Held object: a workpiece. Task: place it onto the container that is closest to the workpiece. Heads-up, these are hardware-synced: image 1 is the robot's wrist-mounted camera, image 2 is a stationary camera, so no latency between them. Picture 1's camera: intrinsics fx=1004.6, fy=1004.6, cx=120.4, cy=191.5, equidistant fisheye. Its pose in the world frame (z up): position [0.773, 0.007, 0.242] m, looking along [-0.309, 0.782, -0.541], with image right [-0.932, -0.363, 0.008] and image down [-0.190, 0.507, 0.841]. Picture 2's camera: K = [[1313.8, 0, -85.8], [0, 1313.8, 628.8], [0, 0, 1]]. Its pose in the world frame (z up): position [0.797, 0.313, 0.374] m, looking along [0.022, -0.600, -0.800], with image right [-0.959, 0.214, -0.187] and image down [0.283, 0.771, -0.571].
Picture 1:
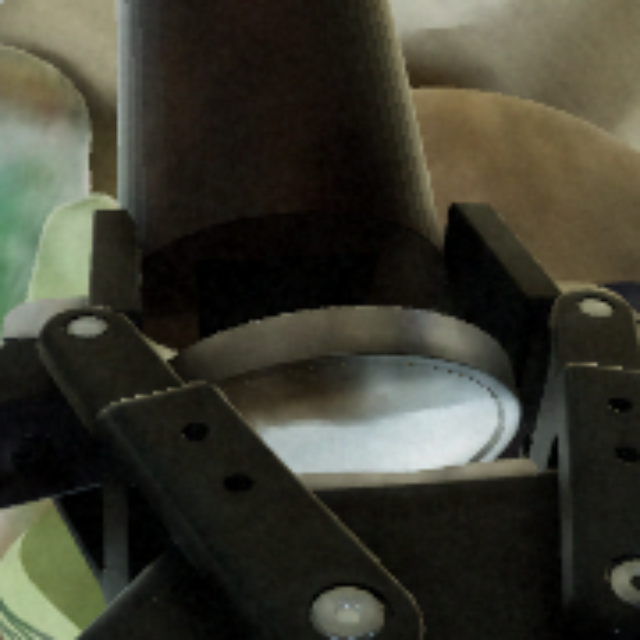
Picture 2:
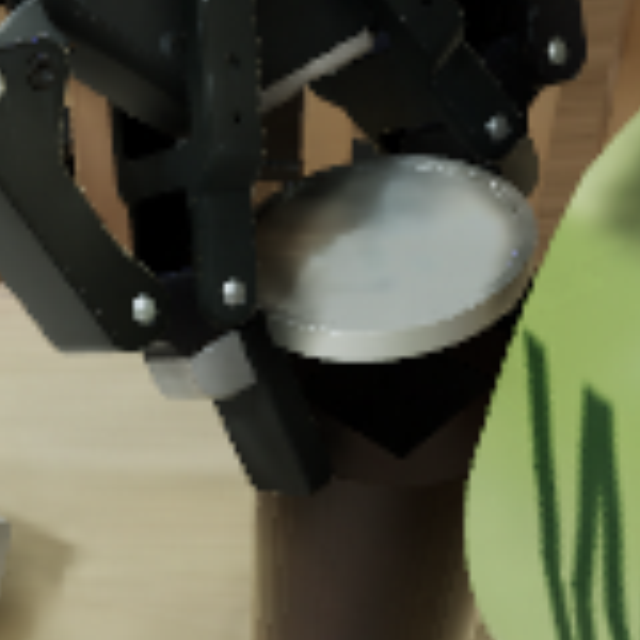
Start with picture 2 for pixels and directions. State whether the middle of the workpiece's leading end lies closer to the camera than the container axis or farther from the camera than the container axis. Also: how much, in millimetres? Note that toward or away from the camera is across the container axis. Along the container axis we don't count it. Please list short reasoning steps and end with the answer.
Picture 2: leading end at [376, 268], container at [393, 386]
Picture 1: leading end at [322, 409], container at [284, 298]
Let g be the gap along the axis, d the offset away from picture 2's camera, and s the offset to the right in picture 2
s ≈ -6.1 mm
In picture 2 it looks 22.3 mm out along the axis: 0.71 g + 0.71 d + 0.01 s = 22.3
In picture 1 it looks 16.8 mm out along the axis: 0.9 g - 0.22 d + 0.38 s = 16.8
Solving: g = 23.3 mm, d = 8.2 mm
Final answer: Farther, 8.2 mm
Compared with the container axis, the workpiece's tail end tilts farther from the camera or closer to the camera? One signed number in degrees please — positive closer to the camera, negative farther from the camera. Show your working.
Leading end at [376, 268]
10 mm back along its center line: [376, 224]
If it were straight, that would be at [380, 227]
The difference has a component of 2.4 px farther from the camera
At about 3.47 px/mm, that's 2.4 / 3.47 = 0.7 mm
Its tail end leans asin(0.7 / 10) = 4° that way, so its leading end points closer to the camera
Final answer: -4
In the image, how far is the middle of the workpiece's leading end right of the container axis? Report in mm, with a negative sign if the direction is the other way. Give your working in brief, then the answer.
Leading end at [376, 268], container at [393, 386]
Gap along the axis ≈ 23.4 mm
Pushed straight on, it lands at [365, 356]
Its miss has a component of 31.2 px left
Scale that way ≈ 5.07 px/mm
Offset = 31.2 / 5.07 = 6.2 mm
Final answer: -6.2
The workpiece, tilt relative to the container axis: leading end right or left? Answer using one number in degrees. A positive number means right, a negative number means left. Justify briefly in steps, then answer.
Leading end at [376, 268]
10 mm back along its center line: [376, 224]
If it were straight, that would be at [380, 227]
The difference has a component of 5.3 px left
At about 5.53 px/mm, that's 5.3 / 5.53 = 1.0 mm
Its tail end leans asin(1.0 / 10) = 6° that way, so its leading end points right
Final answer: 6
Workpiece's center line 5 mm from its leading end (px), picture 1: [326, 440]
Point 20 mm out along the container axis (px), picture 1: [294, 412]
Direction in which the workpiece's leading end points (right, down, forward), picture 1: [0.00, -0.77, 0.64]
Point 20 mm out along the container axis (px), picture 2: [403, 312]
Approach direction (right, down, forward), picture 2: [0.19, 0.57, 0.80]
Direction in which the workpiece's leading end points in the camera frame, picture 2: [0.26, 0.63, 0.73]
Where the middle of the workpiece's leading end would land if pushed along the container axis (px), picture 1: [308, 269]
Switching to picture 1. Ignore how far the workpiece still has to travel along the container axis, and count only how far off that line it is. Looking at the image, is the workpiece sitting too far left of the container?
No
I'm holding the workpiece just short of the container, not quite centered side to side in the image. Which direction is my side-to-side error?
Rightward.
